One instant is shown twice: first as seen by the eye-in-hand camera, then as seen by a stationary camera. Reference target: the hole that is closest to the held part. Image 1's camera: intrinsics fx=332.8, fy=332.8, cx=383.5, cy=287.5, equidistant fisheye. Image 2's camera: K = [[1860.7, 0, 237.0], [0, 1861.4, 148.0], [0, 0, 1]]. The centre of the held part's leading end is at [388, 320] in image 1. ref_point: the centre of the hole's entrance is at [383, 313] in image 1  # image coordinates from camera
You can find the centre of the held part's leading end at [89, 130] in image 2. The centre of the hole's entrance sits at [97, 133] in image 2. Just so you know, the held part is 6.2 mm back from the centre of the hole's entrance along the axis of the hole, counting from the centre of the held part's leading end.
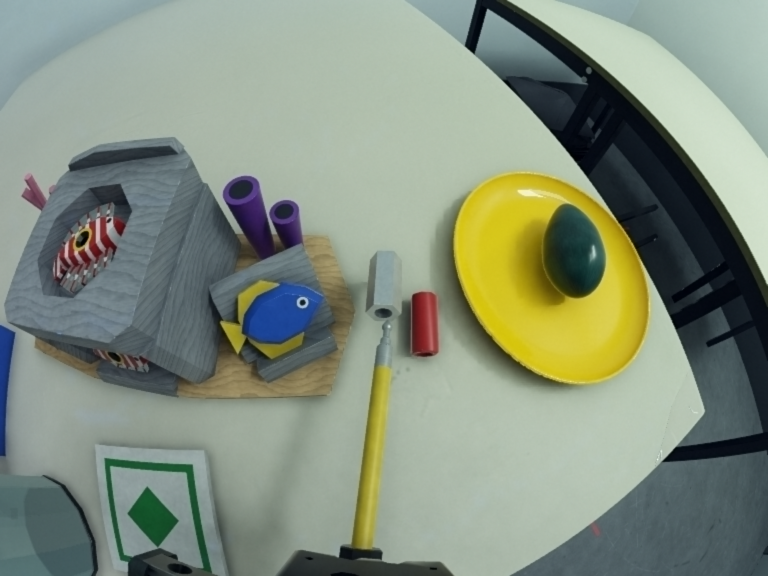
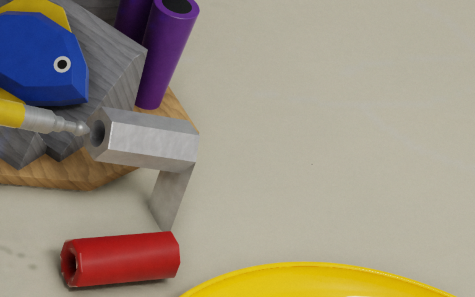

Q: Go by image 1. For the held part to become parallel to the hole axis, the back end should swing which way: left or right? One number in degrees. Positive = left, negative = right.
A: -3

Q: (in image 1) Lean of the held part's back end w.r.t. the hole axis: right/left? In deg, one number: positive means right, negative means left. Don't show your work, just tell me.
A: -3

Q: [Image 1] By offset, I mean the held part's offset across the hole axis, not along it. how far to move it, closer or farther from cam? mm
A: farther, 2.5 mm

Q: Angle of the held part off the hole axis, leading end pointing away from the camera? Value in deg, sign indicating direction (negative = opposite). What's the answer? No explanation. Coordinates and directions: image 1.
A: 1

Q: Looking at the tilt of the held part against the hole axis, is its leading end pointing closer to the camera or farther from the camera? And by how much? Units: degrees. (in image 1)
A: 1° farther
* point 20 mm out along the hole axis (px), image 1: [381, 344]
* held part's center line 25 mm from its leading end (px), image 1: [383, 360]
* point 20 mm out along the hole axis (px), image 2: [52, 126]
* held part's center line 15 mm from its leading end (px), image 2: [54, 123]
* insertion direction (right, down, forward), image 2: [0.79, 0.12, 0.60]
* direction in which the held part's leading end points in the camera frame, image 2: [0.81, 0.17, 0.56]
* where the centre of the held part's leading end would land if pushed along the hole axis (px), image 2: [102, 132]
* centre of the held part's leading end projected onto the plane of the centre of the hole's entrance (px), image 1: [388, 311]

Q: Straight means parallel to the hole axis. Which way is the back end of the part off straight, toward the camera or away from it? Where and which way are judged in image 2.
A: Away from the camera, by 2°.

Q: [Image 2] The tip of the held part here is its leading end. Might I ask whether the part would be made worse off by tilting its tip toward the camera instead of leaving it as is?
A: Yes
